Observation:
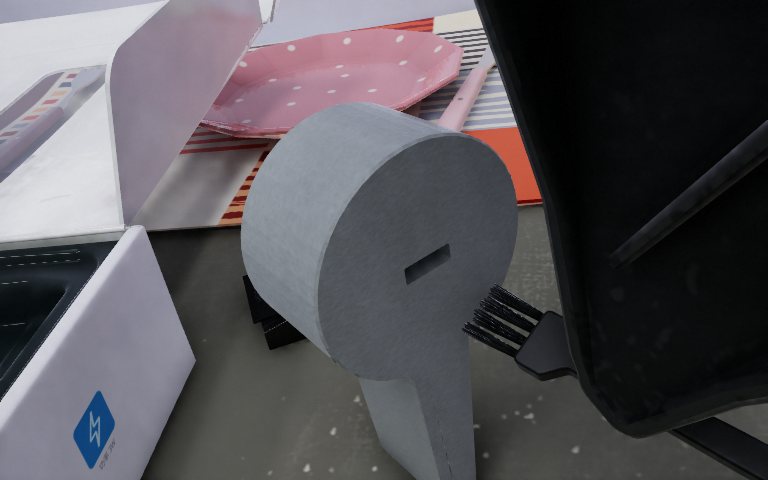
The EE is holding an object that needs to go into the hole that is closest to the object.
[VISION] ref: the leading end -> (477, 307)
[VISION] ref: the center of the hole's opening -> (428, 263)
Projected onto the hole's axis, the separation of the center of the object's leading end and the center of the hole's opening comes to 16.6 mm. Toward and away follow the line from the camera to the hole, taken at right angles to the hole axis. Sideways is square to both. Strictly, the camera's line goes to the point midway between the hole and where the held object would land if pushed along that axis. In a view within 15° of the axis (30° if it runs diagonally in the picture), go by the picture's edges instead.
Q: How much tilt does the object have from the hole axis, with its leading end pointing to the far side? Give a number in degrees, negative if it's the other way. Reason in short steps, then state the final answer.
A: If it were straight, the object would be seen about 54° from end-on
It's seen about 62° from end-on
Its rear end leans 62 - 54 = 8° to the far side, so its leading end points to the near side
Final answer: -8

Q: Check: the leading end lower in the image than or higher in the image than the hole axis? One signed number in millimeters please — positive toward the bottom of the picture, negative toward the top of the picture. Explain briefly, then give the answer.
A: Leading end at (477, 307), hole at (428, 263)
Gap along the axis ≈ 16.6 mm
Pushed straight in, it lands at (423, 275)
Its miss has a component of 12.2 px toward the bottom of the picture
Scale that way ≈ 4.63 px/mm
Offset = 12.2 / 4.63 = 2.6 mm
Final answer: 2.6

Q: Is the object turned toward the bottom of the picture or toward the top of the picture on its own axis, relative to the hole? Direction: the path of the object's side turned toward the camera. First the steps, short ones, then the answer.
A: Across its leading end, its midline runs from (459, 331) to (494, 284)
Matched to the hole, that would run from (457, 323) to (496, 291)
So it's rolled about 23° toward the bottom of the picture
Final answer: down

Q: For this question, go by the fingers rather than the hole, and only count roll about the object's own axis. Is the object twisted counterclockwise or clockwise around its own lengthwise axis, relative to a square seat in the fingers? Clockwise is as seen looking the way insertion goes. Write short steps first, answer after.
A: Across its leading end, its midline runs from (459, 331) to (494, 284)
Square in the fingers, that would run from (457, 322) to (495, 292)
So it's rolled about 26° counterclockwise
Final answer: counterclockwise
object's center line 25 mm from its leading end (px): (588, 368)
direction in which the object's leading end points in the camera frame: [-0.70, -0.37, 0.61]
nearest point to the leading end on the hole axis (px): (482, 295)
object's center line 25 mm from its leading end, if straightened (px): (580, 368)
